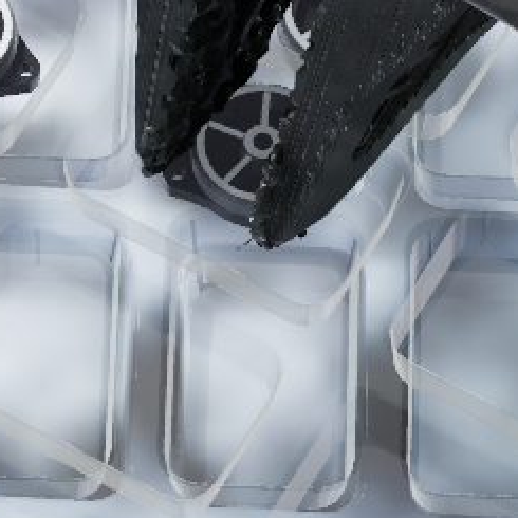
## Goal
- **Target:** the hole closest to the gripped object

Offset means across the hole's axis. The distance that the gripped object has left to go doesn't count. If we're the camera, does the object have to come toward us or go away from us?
away from us
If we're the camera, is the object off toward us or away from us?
toward us
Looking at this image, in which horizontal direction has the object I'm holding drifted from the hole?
To the right.
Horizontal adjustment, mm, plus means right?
-3.7 mm
